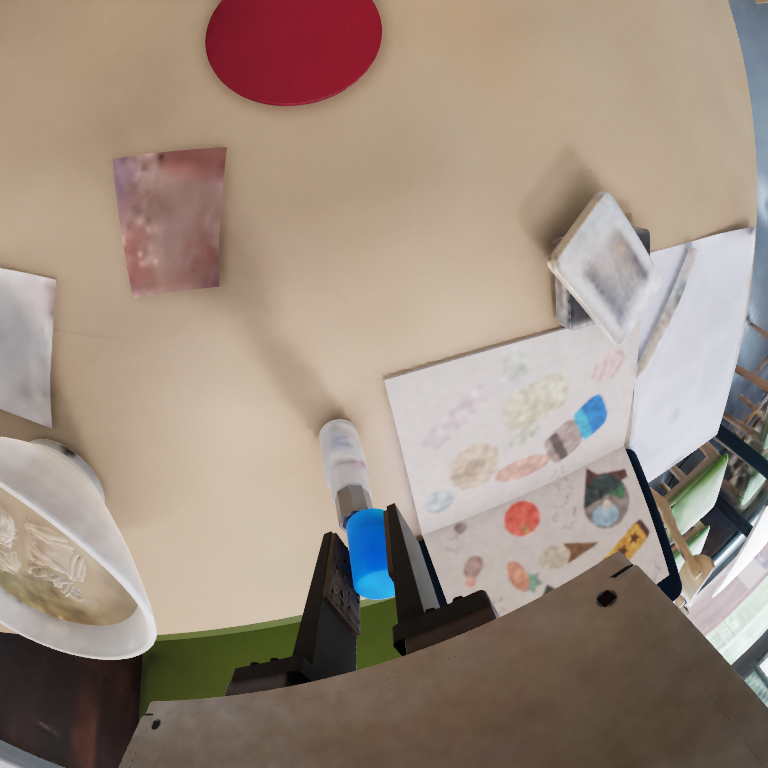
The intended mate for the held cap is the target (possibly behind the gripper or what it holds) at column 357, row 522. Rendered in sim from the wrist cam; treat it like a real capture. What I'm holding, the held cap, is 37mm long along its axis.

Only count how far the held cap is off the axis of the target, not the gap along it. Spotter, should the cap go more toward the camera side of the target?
No
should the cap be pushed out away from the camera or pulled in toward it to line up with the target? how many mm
pushed out away from the camera, 1.5 mm
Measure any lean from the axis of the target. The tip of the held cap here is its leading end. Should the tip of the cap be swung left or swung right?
It should be swung left.
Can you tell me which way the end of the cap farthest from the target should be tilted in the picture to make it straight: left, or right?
Right
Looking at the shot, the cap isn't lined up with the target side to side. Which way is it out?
Right
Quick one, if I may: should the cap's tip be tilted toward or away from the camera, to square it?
Toward
